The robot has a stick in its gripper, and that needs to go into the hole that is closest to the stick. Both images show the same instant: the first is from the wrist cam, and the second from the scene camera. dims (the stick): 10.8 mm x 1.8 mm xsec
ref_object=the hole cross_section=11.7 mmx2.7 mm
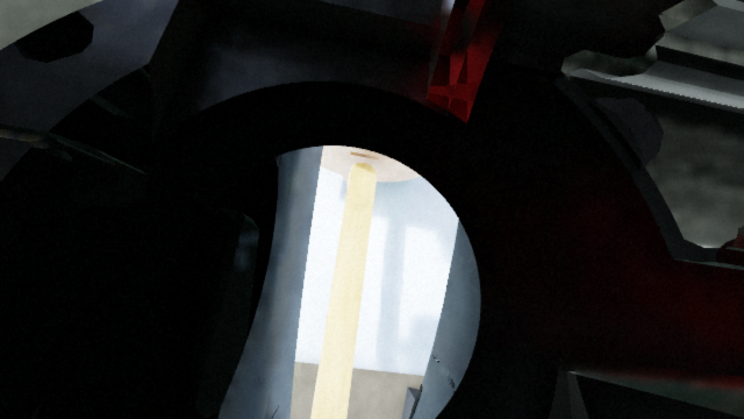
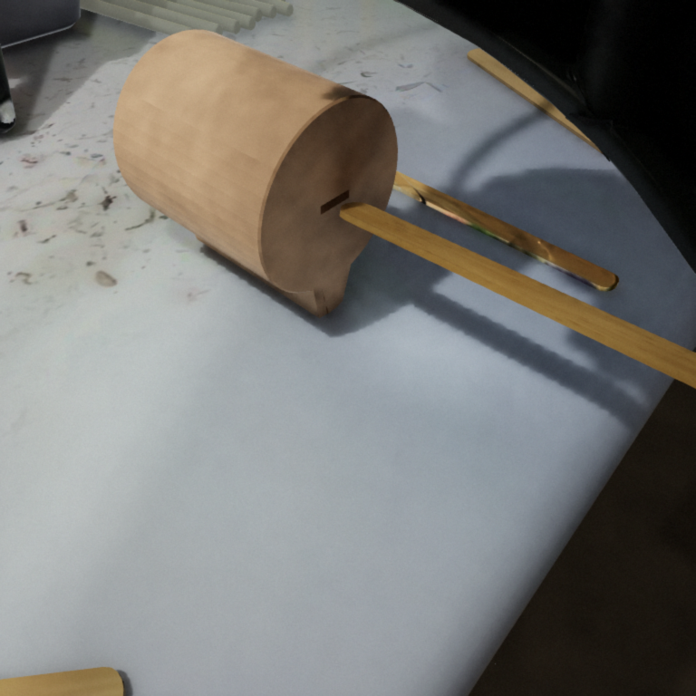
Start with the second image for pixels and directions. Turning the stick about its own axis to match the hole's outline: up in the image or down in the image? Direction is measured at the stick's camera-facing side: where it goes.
Down
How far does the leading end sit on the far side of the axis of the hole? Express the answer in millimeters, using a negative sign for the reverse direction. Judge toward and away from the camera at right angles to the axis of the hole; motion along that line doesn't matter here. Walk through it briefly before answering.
The second image: leading end at (345, 206), hole at (335, 201)
The first image: leading end at (364, 163), hole at (365, 155)
Let g be the gap along the axis, d the offset away from the second image's camera, and s the offset downward in the second image
s ≈ -0.2 mm
In the second image it looks 3.0 mm out along the axis: 0.83 g + 0.55 d = 3.0
In the first image it looks 0.4 mm across the axis (right is positive): 0.72 d - 0.69 s = 0.4
Solving: g = 3.4 mm, d = 0.4 mm
Answer: 0.4
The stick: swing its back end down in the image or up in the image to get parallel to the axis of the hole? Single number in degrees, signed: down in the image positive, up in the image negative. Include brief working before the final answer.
Leading end at (345, 206)
50 mm back along its center line: (507, 282)
If it were straight, that would be at (503, 289)
The difference has a component of 8.6 px up in the image
At about 4.32 px/mm, that's 8.6 / 4.32 = 2.0 mm
Its back end leans asin(2.0 / 50) = 2° that way, so its leading end points down in the image
Answer: 2
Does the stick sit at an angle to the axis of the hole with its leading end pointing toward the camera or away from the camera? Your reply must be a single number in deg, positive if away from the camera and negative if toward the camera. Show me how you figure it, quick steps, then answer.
If it were straight, the stick would be seen about 58° from end-on
It's seen about 57° from end-on
Its back end leans 58 - 57 = 1° toward the camera, so its leading end points away from the camera
Answer: 1
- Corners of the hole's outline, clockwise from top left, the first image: (350, 151), (379, 157), (378, 160), (350, 154)
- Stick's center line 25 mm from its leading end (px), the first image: (356, 224)
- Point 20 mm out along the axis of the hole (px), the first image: (357, 203)
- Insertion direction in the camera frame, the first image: [0.15, -0.96, 0.24]
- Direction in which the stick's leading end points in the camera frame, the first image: [0.12, -0.95, 0.27]
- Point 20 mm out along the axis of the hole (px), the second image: (392, 232)
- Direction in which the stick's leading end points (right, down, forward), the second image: [-0.77, -0.46, 0.45]
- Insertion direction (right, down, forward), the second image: [-0.75, -0.49, 0.43]
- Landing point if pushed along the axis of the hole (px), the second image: (336, 201)
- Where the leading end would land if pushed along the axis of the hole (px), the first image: (365, 156)
